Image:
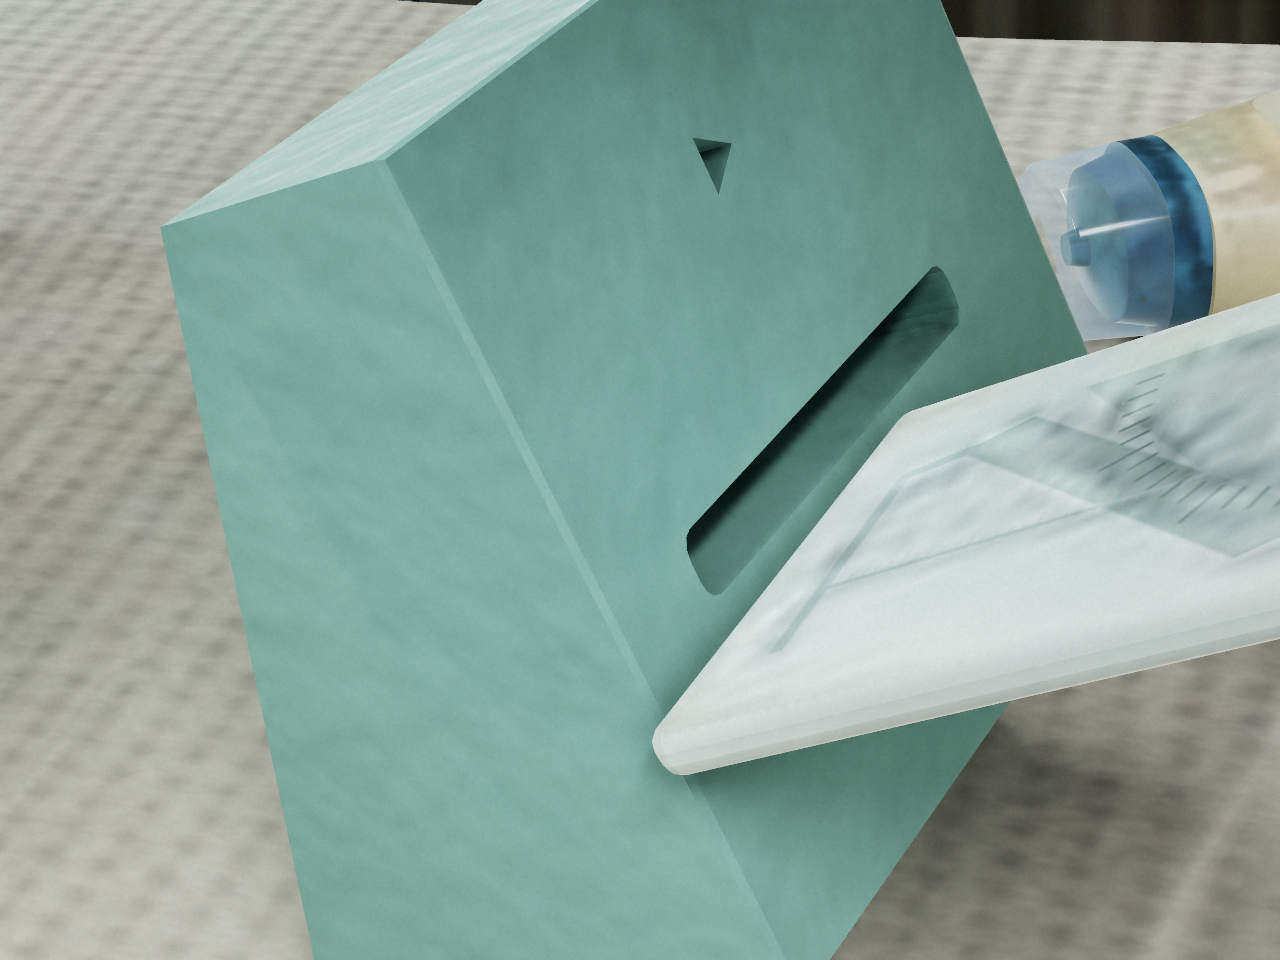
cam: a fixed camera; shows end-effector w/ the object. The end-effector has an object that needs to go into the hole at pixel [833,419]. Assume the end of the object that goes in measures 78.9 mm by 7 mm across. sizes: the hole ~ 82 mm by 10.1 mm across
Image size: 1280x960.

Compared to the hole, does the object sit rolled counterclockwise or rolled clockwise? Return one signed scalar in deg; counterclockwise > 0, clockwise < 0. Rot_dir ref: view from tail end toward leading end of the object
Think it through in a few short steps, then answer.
Across its leading end, its midline runs from (778, 564) to (803, 603)
Matched to the hole, that would run from (779, 564) to (802, 604)
So it's rolled about 2° counterclockwise
Final answer: +2
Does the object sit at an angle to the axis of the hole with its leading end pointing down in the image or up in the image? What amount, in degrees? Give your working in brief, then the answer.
Leading end at (790, 584)
50 mm back along its center line: (1100, 499)
If it were straight, that would be at (1120, 535)
The difference has a component of 39.1 px up in the image
At about 8.25 px/mm, that's 39.1 / 8.25 = 4.7 mm
Its tail end leans asin(4.7 / 50) = 5° that way, so its leading end points down in the image
Final answer: 5 degrees down
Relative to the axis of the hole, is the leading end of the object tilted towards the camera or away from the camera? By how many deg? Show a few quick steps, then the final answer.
If it were straight, the object would be seen about 54° from end-on
It's seen about 51° from end-on
Its tail end leans 54 - 51 = 3° towards the camera, so its leading end points away from the camera
Final answer: 3 degrees away
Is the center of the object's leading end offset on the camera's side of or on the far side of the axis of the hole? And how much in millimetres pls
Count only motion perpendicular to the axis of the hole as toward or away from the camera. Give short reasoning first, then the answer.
Leading end at (790, 584), hole at (833, 419)
Gap along the axis ≈ 4.4 mm
Pushed straight in, it lands at (764, 588)
Its miss has a component of 96.8 px towards the camera
Scale that way ≈ 4.23 px/mm
Offset = 96.8 / 4.23 = 22.9 mm
Final answer: 22.9 mm to the camera's side
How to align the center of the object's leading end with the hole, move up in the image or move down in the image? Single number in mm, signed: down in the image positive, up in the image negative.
-21.3
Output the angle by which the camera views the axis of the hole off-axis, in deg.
55
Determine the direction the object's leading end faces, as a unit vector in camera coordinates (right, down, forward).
[-0.71, 0.23, 0.67]
